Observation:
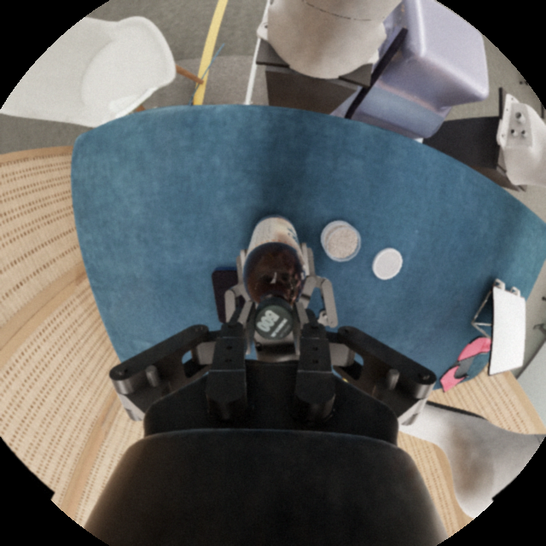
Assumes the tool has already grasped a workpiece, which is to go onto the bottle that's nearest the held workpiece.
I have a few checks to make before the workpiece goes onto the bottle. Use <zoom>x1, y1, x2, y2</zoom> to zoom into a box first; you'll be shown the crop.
<zoom>220, 250, 320, 350</zoom>
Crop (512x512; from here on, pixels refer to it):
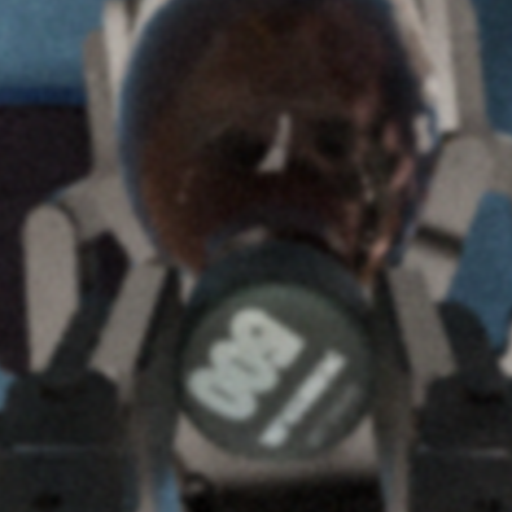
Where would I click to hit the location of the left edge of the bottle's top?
(198, 290)
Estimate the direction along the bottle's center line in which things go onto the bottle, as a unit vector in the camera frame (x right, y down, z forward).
[0.01, -0.46, 0.89]
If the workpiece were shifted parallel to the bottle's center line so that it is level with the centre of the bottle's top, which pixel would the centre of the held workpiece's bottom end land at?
(277, 288)
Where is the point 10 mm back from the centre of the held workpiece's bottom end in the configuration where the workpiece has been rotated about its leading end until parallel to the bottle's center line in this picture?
(276, 374)
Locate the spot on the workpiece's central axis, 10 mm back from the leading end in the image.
(275, 360)
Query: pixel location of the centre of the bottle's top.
(276, 291)
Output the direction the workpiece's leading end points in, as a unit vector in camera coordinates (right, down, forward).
[0.02, -0.23, 0.97]
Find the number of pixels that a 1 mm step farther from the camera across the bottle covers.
5.2
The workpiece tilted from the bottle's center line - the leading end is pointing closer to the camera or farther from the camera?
farther
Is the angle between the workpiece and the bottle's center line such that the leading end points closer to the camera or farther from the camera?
farther
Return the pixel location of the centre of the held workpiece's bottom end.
(276, 330)
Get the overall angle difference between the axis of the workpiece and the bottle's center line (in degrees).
14
